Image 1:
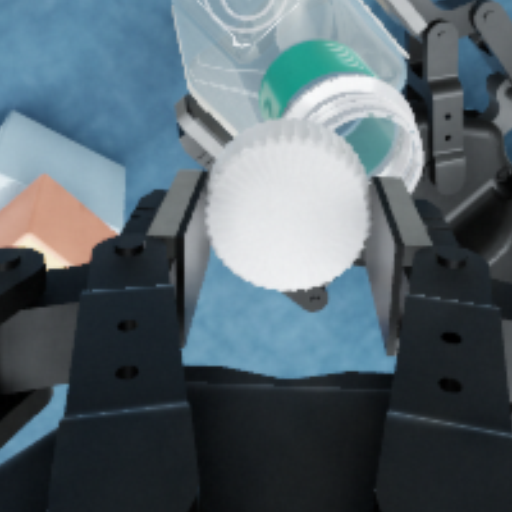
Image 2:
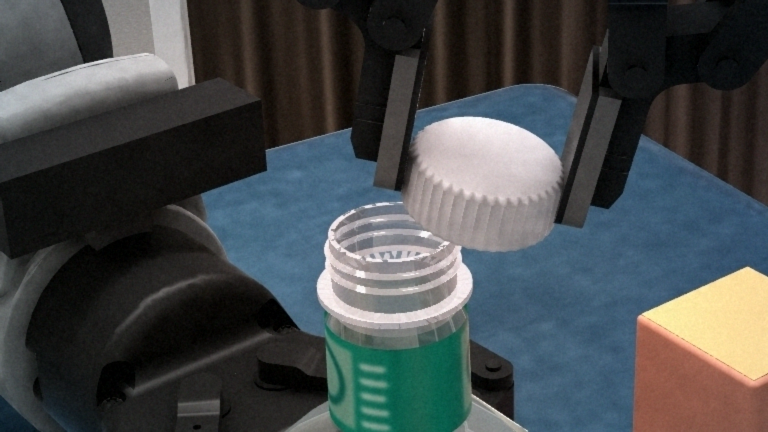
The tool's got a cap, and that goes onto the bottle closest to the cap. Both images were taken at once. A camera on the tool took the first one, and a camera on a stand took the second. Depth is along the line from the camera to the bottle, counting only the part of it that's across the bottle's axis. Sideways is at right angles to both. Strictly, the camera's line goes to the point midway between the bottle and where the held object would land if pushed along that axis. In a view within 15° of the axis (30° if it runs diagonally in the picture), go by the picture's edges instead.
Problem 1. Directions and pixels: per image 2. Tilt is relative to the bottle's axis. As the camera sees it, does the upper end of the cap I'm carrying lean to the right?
Yes

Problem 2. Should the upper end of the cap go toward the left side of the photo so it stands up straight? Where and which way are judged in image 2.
Yes

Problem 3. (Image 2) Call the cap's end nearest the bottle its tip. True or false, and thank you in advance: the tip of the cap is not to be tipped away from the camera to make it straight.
True

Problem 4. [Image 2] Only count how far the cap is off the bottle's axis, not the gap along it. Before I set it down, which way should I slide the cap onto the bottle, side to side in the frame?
Left

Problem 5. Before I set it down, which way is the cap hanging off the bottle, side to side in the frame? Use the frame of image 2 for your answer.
Right
